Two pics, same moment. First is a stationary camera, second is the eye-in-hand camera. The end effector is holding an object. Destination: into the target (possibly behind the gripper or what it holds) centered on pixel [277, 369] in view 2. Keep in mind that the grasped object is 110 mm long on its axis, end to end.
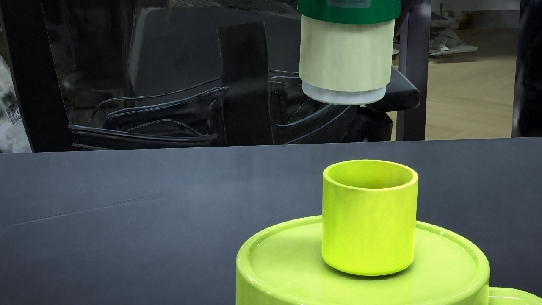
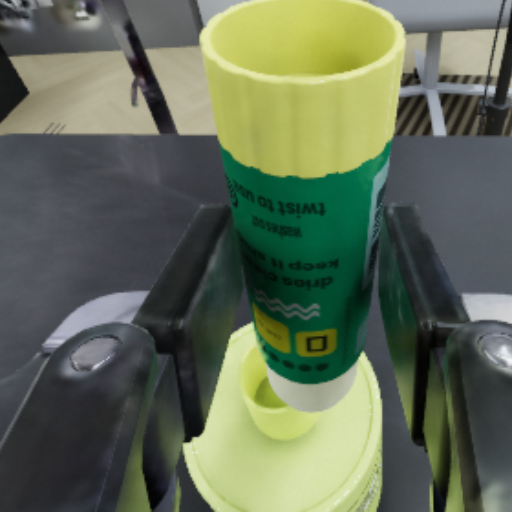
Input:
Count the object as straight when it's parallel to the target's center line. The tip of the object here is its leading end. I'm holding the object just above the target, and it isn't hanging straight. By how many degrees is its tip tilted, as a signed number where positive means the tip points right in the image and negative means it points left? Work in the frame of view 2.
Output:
-4°
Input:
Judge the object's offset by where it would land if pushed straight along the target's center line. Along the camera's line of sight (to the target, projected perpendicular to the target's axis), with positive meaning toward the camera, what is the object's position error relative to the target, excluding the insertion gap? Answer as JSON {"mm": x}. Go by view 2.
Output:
{"mm": 19}
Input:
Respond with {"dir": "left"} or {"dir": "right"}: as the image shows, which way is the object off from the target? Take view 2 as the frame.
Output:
{"dir": "right"}
